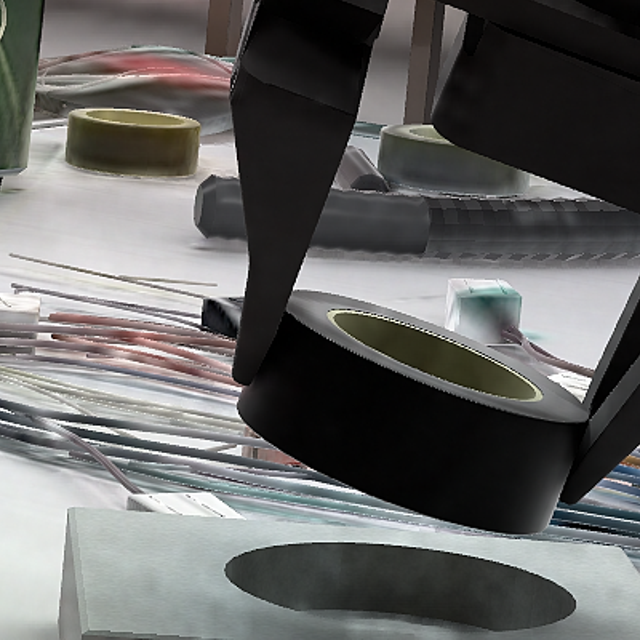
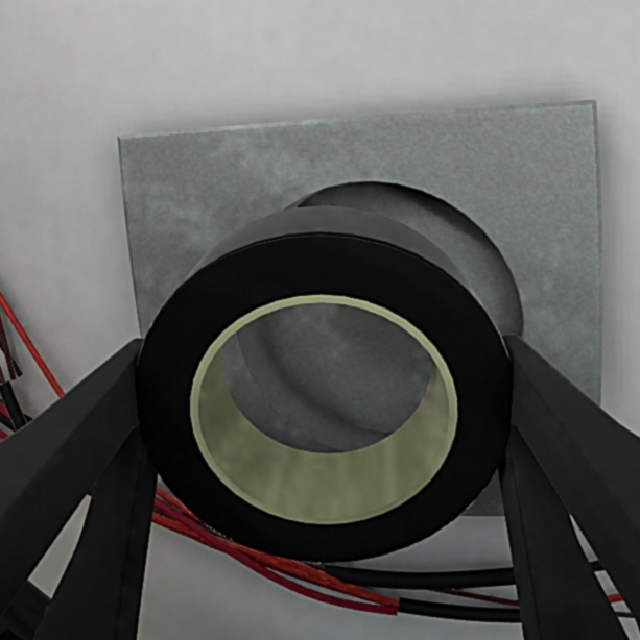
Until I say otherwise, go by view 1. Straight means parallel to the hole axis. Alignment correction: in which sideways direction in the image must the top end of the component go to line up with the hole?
Left
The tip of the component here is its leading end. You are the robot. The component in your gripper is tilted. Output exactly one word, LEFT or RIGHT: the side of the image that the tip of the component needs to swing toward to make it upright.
RIGHT
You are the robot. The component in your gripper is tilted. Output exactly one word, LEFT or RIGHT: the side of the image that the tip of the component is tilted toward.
LEFT
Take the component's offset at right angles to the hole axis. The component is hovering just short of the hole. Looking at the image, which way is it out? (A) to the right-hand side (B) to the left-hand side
B
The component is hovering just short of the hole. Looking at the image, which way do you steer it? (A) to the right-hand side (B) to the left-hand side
A
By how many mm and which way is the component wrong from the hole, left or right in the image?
3.6 mm left
